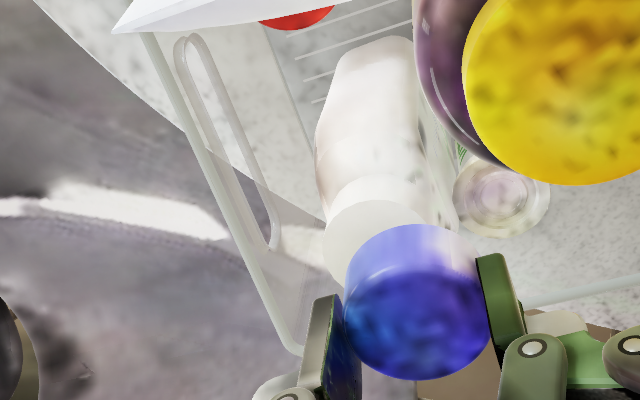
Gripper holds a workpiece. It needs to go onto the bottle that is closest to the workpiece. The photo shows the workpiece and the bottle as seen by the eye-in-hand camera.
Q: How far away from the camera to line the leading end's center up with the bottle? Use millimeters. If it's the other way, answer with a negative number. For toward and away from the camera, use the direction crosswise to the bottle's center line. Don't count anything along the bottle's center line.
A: 9
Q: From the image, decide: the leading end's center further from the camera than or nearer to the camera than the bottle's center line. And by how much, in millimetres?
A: 9 mm nearer
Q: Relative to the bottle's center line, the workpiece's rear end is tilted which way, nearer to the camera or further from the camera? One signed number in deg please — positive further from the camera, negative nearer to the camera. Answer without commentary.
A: 5
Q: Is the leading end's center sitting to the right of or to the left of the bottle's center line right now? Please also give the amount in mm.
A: 11 mm right
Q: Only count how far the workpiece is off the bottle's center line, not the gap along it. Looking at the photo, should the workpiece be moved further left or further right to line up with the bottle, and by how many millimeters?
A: Further left, 11 mm
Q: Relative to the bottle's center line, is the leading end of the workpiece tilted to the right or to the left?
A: Left
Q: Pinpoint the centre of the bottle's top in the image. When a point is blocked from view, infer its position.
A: (379, 251)
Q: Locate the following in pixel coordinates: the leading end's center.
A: (415, 283)
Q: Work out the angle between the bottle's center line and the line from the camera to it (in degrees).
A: 32
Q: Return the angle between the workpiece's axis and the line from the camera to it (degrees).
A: 40
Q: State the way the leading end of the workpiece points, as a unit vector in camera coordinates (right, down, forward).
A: [0.06, -0.55, 0.83]
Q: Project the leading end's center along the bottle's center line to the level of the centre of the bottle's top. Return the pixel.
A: (414, 228)
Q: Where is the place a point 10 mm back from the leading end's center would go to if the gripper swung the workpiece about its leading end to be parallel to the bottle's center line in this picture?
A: (416, 305)
